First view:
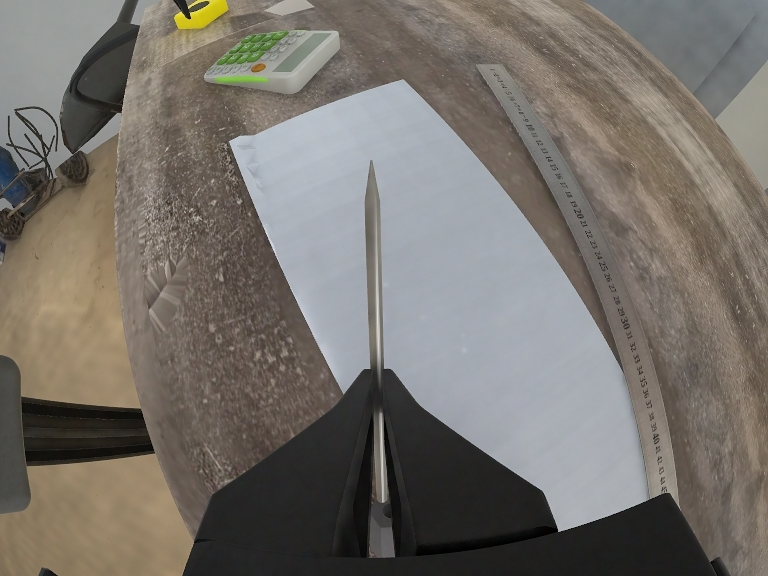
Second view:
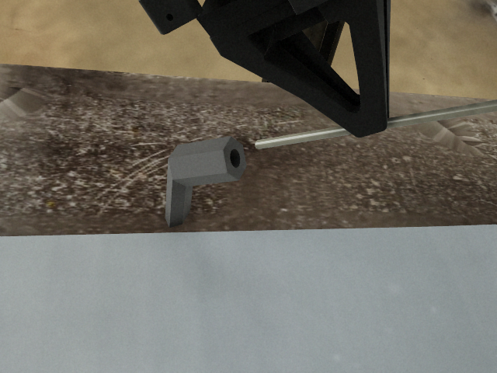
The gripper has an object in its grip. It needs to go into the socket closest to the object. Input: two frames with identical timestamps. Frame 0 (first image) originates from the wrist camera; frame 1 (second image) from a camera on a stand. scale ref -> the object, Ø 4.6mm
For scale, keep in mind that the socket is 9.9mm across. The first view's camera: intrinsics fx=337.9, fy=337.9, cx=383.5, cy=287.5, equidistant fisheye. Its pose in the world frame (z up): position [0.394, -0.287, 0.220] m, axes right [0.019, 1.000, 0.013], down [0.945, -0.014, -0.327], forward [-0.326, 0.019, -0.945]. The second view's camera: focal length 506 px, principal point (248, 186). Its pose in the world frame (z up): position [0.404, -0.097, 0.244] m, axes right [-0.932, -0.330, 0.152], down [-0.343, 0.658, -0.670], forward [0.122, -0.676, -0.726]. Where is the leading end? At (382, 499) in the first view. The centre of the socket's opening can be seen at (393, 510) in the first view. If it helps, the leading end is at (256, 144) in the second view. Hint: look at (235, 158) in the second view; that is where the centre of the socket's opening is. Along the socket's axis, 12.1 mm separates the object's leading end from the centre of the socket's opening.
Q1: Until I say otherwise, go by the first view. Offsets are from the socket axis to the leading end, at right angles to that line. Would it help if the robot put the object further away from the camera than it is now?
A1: Yes

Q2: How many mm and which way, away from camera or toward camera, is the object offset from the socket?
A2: 3 mm toward the camera.

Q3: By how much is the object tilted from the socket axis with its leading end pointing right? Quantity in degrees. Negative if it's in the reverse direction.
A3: 0.7
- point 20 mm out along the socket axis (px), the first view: (393, 483)
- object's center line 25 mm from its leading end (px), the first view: (380, 461)
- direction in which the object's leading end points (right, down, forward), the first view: [0.02, 0.97, 0.26]
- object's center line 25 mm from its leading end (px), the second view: (301, 137)
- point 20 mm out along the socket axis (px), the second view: (269, 153)
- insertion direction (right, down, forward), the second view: [-0.86, 0.09, 0.51]
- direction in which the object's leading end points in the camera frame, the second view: [-0.86, 0.10, 0.50]
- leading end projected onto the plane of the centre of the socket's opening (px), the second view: (236, 148)
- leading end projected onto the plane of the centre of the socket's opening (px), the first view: (382, 515)

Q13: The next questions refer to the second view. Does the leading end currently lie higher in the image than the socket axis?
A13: yes

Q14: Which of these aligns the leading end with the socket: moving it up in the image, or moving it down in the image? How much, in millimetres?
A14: 5 mm down
